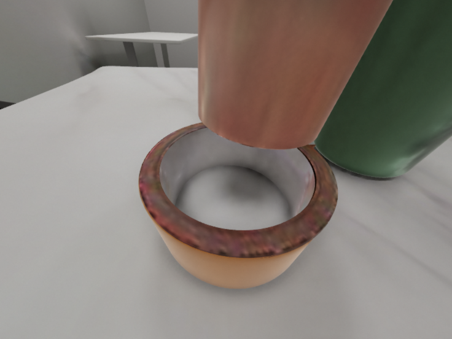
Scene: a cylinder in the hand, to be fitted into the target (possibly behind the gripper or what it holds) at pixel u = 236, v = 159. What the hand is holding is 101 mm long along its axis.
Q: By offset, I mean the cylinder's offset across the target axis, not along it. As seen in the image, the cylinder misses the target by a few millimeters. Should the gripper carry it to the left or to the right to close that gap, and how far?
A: To the left, 5.6 mm
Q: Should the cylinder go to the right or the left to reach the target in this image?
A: The left
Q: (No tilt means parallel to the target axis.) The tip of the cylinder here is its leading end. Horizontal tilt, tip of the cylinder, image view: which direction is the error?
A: Left
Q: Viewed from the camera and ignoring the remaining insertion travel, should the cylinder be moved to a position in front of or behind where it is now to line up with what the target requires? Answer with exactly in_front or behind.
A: behind
